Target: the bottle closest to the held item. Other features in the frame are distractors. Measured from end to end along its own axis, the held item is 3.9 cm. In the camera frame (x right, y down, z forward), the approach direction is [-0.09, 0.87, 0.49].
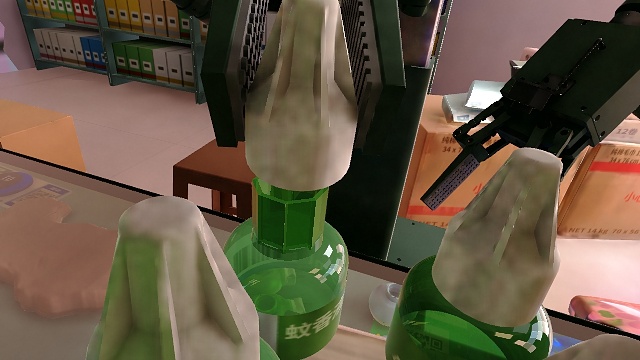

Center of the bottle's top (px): (290, 183)
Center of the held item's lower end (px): (298, 155)
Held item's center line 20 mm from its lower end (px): (304, 85)
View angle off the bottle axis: 60 degrees
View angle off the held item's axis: 51 degrees
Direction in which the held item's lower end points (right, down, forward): [-0.11, 0.73, 0.68]
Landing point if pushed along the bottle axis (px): (296, 189)
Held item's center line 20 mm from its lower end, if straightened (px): (303, 78)
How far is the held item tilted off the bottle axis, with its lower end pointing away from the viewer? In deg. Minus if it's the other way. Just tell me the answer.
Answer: 14
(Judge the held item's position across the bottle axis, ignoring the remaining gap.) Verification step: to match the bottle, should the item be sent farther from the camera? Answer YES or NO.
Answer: YES
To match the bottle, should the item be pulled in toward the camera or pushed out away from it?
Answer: Pushed out
